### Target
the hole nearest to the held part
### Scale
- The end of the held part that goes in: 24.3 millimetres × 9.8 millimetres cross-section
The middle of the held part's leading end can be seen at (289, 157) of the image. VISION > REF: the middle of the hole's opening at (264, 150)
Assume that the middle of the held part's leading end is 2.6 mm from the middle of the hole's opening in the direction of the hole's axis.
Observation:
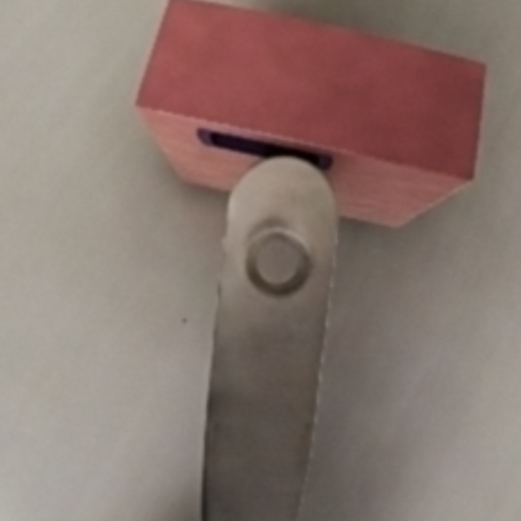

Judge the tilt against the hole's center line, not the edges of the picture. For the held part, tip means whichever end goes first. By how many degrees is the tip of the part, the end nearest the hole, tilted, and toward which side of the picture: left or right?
6° to the left

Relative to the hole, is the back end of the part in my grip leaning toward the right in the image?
Yes

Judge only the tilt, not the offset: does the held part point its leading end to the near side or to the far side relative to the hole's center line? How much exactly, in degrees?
5° to the near side

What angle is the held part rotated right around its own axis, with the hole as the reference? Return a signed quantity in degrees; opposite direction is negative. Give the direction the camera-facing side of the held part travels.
1

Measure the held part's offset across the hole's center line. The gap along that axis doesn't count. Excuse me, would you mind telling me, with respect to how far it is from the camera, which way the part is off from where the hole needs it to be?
Too near the camera

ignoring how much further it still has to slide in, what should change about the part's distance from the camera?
make it farther
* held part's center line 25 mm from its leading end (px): (277, 270)
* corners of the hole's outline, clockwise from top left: (207, 131), (321, 155), (316, 167), (212, 145)
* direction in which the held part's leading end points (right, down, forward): [0.11, -0.99, 0.12]
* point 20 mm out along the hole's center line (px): (245, 232)
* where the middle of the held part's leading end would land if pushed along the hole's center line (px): (291, 146)
